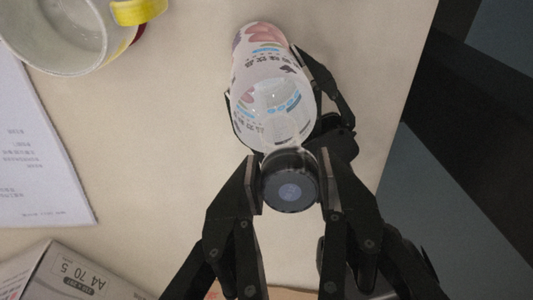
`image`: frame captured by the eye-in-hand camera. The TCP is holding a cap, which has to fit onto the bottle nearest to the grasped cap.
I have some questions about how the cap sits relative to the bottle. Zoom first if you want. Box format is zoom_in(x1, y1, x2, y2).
zoom_in(210, 70, 340, 200)
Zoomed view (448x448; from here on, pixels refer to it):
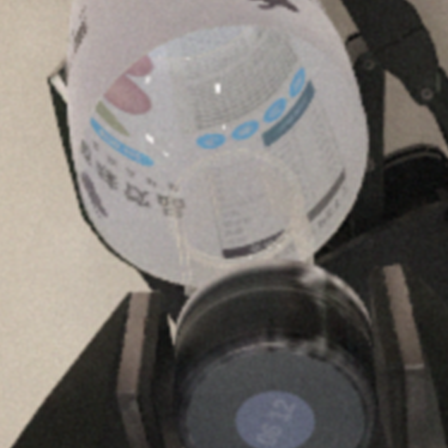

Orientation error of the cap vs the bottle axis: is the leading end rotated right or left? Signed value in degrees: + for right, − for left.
7

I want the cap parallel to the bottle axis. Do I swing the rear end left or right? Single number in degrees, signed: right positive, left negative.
7

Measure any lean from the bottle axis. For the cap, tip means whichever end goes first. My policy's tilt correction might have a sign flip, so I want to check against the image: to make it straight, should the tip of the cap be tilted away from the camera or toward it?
The tip should be tilted toward the camera.

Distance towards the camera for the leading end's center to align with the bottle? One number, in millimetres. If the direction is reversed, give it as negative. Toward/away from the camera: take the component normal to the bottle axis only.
-5

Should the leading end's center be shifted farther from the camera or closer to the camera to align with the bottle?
Farther

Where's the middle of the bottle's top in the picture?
(248, 266)

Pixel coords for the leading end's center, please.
(273, 341)

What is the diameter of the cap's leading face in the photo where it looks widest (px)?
196 px

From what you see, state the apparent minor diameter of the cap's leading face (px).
160 px

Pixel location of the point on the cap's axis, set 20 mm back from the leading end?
(275, 421)

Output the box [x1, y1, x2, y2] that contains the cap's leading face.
[175, 257, 371, 417]

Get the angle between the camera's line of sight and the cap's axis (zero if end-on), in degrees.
35°

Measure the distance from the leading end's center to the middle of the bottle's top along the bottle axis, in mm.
27 mm

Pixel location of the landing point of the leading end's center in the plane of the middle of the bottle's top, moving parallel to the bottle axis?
(249, 242)

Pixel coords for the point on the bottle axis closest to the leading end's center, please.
(272, 366)
